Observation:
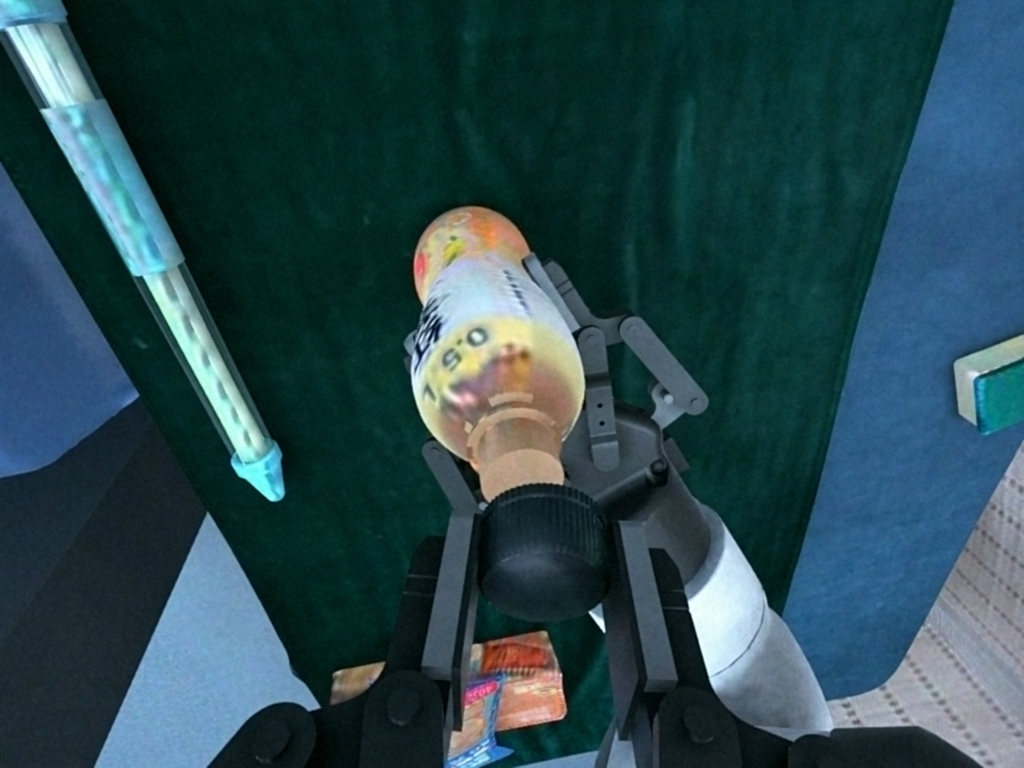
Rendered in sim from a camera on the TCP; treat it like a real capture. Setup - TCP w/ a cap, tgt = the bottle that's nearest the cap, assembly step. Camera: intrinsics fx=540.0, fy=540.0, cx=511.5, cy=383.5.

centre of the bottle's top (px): [522, 482]
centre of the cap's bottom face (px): [542, 525]
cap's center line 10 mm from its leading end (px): [543, 561]
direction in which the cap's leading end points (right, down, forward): [0.04, -0.60, 0.80]
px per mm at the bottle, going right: 3.4
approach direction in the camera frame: [-0.14, -0.54, 0.83]
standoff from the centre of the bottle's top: 28 mm
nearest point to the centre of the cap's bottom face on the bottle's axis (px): [540, 557]
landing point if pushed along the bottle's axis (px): [524, 451]
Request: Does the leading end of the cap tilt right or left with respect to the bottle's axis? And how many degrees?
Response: 11 degrees right
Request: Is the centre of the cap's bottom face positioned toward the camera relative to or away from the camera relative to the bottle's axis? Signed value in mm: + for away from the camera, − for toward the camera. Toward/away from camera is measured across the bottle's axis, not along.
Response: -11
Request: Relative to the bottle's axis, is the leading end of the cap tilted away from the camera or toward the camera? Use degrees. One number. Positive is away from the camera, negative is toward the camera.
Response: -2
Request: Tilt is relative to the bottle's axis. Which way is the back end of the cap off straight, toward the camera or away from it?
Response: Away from the camera, by 2°.
